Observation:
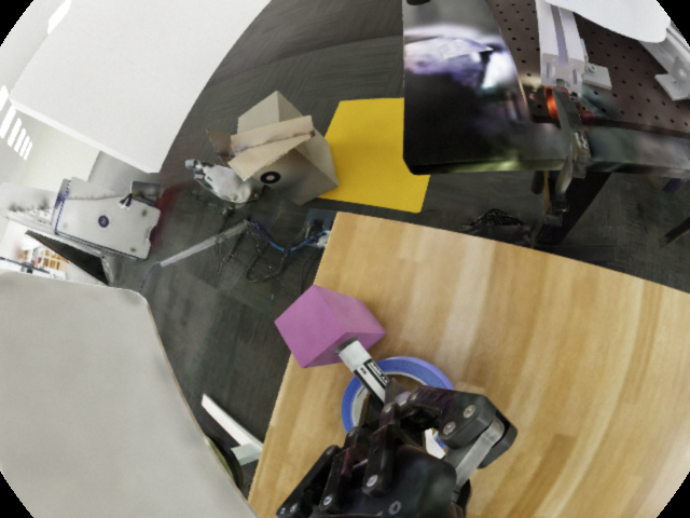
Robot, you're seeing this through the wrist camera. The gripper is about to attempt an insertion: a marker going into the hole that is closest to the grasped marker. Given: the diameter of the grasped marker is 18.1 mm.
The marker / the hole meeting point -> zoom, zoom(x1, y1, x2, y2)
zoom(320, 310, 430, 420)
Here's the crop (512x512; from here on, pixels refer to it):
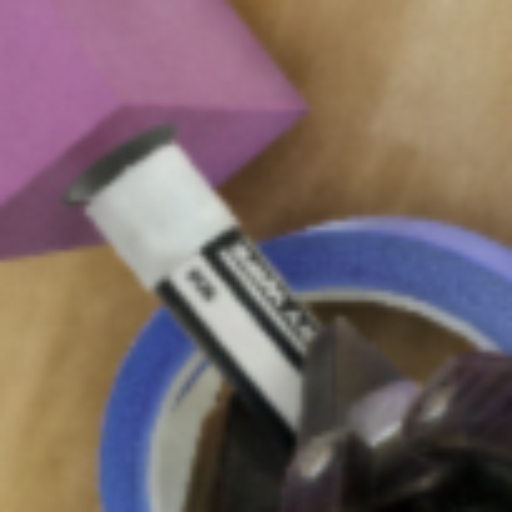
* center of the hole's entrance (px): [120, 165]
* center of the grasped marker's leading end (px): [130, 177]
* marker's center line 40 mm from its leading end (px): [285, 368]
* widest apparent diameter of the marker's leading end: 111 px
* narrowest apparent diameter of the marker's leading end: 17 px
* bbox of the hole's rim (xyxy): [68, 128, 171, 201]
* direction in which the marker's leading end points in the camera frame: [-0.61, -0.69, 0.39]
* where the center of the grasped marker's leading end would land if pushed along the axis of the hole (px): [121, 165]
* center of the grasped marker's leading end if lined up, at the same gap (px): [129, 178]
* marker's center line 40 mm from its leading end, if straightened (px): [274, 376]
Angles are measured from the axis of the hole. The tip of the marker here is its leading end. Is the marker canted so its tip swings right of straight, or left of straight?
Left
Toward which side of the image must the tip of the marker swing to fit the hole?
Right
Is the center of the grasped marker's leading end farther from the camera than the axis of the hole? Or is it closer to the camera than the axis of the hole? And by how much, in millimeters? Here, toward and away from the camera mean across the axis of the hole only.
Unclear from this view: probably between 11 mm closer and 3 mm farther. I'd look again from closer, or from another side.
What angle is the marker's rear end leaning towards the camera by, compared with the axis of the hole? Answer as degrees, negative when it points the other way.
-5
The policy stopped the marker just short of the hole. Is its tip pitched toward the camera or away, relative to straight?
Its tip is pitched toward the camera.
